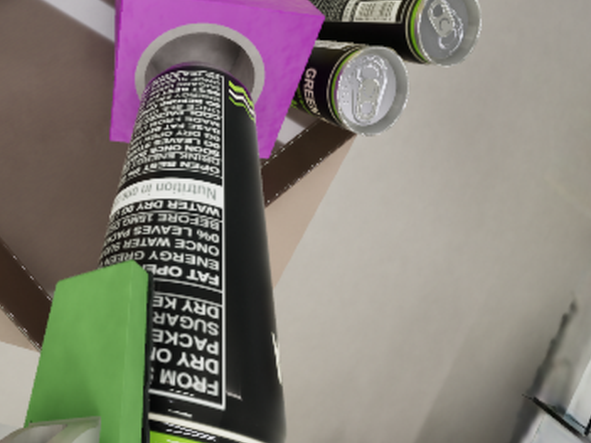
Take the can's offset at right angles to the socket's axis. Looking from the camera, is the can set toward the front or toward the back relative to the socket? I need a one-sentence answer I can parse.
It is set toward the back.

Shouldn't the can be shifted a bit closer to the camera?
Yes

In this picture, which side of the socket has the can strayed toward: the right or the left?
It has strayed toward the left.

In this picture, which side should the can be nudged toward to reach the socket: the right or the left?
It should be nudged toward the right.

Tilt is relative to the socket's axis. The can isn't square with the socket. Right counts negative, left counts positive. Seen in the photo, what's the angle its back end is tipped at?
9°

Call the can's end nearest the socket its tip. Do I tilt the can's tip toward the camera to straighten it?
No.

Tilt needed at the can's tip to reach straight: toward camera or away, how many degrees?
Away, 7°
